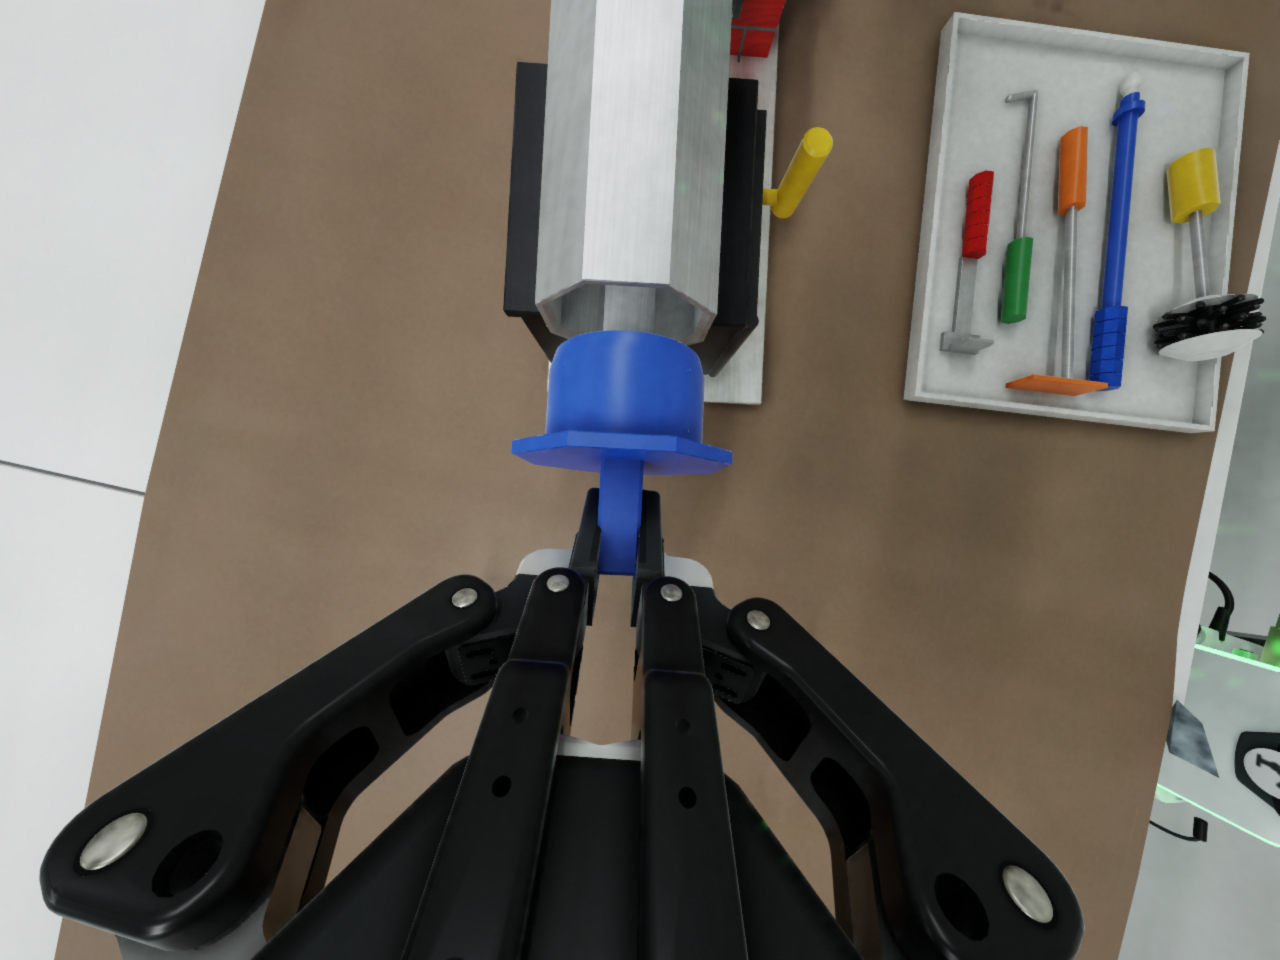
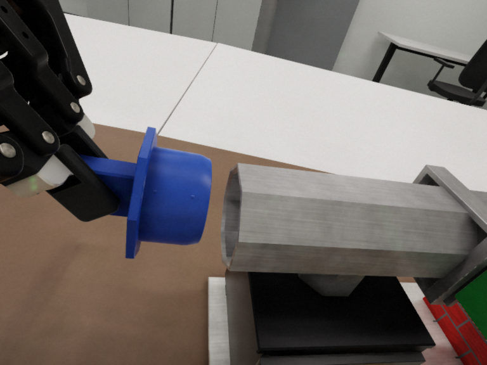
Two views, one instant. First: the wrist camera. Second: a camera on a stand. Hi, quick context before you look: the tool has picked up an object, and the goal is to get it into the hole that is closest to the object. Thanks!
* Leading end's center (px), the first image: (628, 362)
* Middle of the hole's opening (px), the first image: (626, 324)
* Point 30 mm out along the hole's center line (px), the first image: (622, 410)
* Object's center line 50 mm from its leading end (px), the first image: (620, 519)
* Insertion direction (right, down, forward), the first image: [0.05, -1.00, 0.01]
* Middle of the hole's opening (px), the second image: (229, 215)
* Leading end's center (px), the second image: (203, 200)
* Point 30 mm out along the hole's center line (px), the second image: (176, 211)
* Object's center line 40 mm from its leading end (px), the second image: (124, 189)
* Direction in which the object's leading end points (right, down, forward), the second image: [0.96, 0.15, 0.25]
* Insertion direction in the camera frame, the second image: [0.97, 0.10, 0.21]
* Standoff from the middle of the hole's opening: 16.5 mm
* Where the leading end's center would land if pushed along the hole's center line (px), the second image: (233, 203)
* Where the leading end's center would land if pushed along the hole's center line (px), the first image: (630, 310)
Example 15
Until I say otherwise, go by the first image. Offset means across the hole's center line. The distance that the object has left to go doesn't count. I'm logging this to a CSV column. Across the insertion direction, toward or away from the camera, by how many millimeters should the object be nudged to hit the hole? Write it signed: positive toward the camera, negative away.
-11.2
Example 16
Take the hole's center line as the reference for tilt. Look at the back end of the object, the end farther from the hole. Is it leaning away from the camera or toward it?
Toward it
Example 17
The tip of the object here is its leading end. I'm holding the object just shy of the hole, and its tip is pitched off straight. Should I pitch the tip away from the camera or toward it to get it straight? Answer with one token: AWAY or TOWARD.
TOWARD
